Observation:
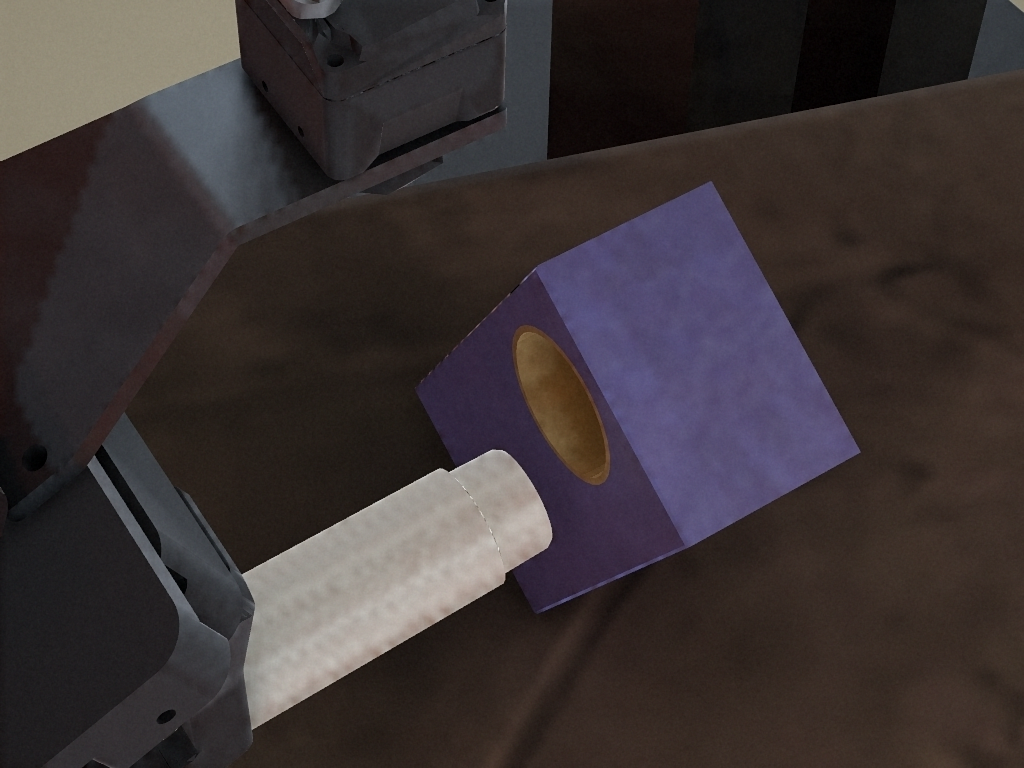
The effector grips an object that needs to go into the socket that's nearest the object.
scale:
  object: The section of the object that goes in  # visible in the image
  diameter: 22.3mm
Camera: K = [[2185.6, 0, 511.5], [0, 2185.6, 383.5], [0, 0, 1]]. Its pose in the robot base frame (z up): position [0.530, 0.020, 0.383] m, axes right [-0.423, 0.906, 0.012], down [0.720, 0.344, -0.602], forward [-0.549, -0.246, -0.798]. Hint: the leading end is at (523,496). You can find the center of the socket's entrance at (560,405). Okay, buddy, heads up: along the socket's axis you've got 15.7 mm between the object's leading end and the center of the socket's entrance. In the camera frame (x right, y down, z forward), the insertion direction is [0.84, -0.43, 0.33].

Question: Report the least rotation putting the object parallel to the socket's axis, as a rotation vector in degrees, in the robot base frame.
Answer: [-2, -3, 0]
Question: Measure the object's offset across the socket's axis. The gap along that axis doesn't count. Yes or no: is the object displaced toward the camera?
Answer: Yes
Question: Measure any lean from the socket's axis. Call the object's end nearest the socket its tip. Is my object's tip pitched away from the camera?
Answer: No.
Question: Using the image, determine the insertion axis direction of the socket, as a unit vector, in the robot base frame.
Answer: [-0.85, 0.53, 0.00]
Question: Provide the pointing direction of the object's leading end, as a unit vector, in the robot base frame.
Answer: [-0.84, 0.54, 0.06]
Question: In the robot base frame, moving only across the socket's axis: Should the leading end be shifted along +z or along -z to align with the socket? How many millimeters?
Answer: 0 mm
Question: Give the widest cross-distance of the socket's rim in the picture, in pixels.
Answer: 161
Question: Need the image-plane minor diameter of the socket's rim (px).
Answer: 56
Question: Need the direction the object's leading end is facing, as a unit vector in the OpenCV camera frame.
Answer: [0.84, -0.46, 0.28]
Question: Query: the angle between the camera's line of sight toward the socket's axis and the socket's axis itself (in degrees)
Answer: 70
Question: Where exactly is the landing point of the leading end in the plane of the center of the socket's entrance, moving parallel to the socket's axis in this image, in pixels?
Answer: (600,456)
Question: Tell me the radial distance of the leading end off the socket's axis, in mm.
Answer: 12
